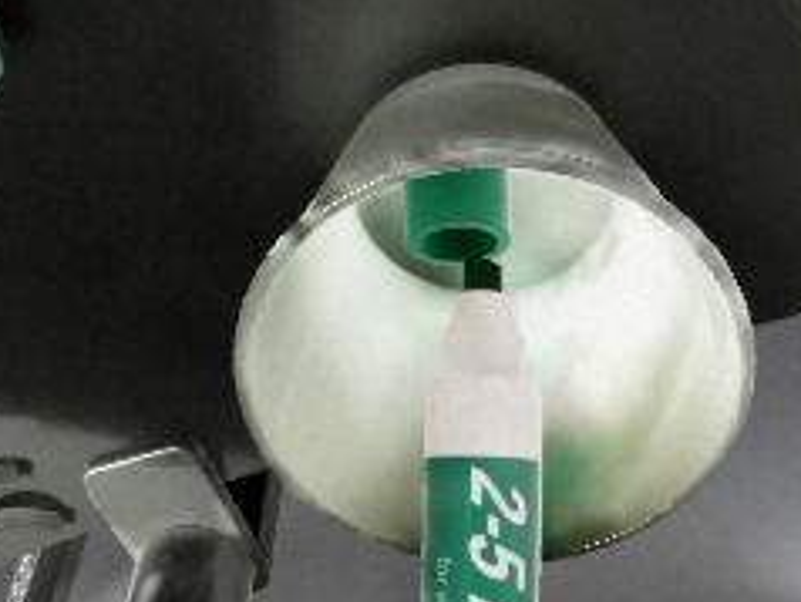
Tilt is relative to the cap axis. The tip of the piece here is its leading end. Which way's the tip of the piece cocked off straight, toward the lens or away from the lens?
Toward
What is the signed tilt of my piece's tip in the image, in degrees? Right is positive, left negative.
3.7°
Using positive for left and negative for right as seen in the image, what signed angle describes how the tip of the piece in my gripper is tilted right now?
-3.7°
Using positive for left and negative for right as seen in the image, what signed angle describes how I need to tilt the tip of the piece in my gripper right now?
3.7°
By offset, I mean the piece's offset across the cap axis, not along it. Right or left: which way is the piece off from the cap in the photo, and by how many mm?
Right, 3 mm
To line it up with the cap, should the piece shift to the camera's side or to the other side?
the other side
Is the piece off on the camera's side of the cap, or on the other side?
the camera's side
